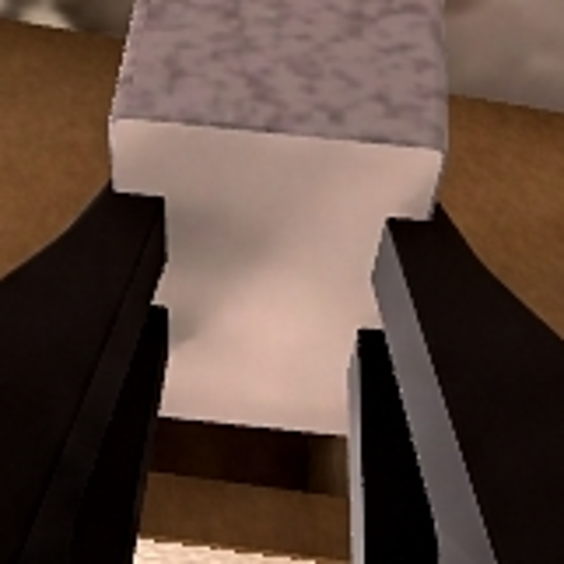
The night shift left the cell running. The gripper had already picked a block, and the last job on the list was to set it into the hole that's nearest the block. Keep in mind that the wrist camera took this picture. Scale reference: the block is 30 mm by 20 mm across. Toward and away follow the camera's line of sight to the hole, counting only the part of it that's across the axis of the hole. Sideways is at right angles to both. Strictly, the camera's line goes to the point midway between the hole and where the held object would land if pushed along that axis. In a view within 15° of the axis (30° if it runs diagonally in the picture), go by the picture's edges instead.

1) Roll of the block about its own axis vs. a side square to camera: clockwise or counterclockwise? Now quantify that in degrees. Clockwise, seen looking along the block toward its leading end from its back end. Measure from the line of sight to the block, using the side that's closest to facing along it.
0°
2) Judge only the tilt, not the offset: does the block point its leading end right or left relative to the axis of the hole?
right
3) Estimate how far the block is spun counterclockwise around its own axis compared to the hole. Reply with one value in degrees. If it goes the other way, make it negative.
-1
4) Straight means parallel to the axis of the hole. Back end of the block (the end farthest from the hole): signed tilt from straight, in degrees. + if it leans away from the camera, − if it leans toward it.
2°
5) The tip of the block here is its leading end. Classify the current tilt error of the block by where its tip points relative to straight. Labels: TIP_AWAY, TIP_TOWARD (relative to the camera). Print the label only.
TIP_TOWARD
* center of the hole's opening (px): (238, 393)
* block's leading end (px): (255, 354)
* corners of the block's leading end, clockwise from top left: (151, 275), (373, 298), (369, 440), (127, 414)
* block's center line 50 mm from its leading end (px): (281, 102)
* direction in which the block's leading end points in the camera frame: [-0.05, 0.68, 0.73]
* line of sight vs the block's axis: 28°
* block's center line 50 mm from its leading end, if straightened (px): (346, 144)
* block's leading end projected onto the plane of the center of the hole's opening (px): (239, 392)
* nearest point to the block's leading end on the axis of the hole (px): (255, 355)
